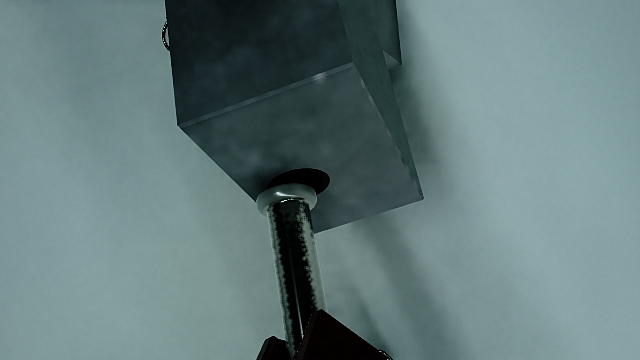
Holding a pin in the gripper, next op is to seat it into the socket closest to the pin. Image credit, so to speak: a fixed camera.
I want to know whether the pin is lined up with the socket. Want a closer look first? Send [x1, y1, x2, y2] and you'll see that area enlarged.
[150, 90, 420, 360]
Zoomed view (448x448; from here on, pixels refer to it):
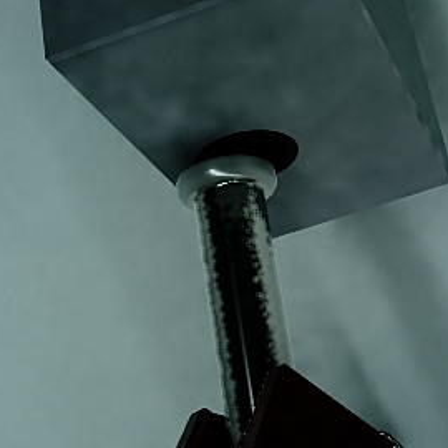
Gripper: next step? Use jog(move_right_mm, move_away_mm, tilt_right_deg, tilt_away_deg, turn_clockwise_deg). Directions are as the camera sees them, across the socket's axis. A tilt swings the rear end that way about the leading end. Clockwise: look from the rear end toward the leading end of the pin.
jog(4.0, 1.0, 1, -3, 0)
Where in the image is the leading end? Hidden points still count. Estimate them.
(225, 175)
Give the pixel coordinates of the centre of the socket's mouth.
(246, 158)
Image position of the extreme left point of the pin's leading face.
(176, 183)
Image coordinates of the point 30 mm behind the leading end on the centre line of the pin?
(253, 347)
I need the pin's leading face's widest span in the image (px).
99 px
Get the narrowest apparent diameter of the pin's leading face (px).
42 px
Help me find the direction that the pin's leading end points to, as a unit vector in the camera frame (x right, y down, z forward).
[-0.16, -0.89, 0.43]
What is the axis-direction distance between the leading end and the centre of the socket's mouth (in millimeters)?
3.0 mm
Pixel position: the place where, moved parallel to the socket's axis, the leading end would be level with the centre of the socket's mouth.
(222, 159)
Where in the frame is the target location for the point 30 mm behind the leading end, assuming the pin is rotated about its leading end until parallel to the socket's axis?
(254, 342)
